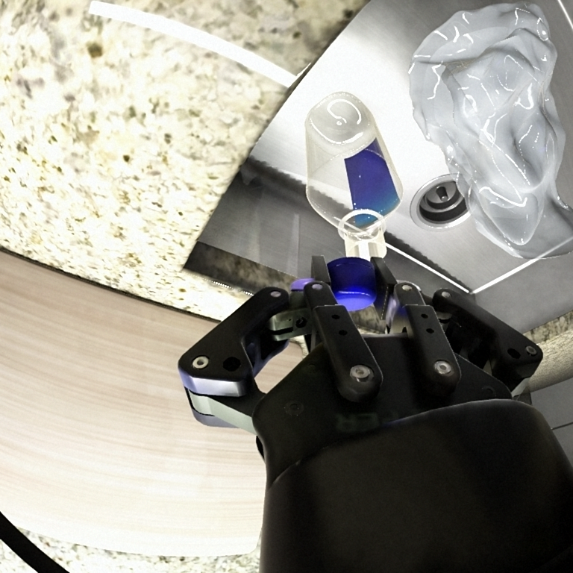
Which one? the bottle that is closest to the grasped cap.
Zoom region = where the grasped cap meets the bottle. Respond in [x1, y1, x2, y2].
[230, 210, 380, 360]
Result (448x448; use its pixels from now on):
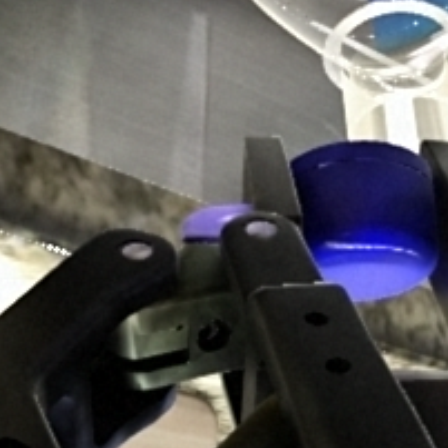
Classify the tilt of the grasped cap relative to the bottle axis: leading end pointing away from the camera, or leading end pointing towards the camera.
towards
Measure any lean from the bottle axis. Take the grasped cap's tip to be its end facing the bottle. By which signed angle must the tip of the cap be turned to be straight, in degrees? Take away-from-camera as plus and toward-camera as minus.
+4°
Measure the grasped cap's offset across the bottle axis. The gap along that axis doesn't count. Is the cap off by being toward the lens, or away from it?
Toward the lens, 6.3 mm.
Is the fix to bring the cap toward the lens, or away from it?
Away from the lens, 6.3 mm.
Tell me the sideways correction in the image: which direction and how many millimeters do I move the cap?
Right, 12.2 mm
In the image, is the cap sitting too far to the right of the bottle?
No
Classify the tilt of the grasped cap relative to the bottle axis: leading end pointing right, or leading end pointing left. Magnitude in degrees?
0 degrees
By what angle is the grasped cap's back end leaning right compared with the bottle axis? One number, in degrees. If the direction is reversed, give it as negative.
0
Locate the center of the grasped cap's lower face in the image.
(353, 181)
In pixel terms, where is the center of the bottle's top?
(408, 129)
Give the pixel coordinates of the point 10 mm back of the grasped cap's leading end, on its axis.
(357, 227)
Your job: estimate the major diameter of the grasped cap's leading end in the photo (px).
155
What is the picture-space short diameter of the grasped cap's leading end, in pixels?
77
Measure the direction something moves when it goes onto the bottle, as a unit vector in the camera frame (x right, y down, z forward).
[0.03, -0.86, 0.51]
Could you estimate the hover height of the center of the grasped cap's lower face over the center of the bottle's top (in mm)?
15.2
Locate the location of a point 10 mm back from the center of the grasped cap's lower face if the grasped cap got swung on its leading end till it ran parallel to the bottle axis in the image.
(357, 225)
